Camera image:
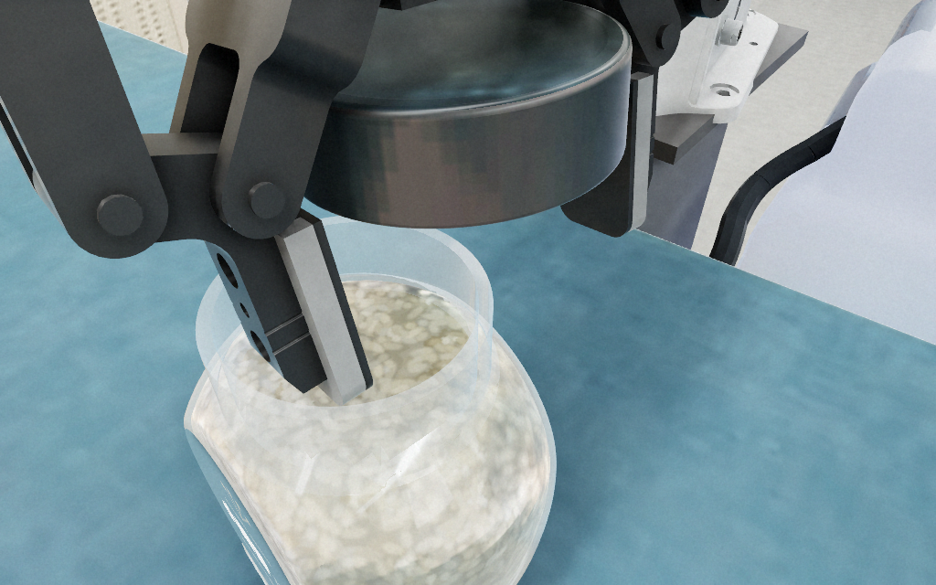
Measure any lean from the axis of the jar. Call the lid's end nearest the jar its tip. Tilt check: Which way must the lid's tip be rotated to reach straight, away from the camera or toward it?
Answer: The tip must be rotated 6° away from the camera.
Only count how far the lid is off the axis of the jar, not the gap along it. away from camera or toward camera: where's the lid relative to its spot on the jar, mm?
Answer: away from camera, 12.8 mm
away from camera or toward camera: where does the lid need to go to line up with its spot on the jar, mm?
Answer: toward camera, 12.8 mm
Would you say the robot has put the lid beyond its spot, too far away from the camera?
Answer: Yes
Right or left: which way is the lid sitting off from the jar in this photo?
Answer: right
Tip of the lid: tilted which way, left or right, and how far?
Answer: 3° to the right
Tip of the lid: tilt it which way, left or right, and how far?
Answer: 3° to the left
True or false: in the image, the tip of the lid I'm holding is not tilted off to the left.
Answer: True
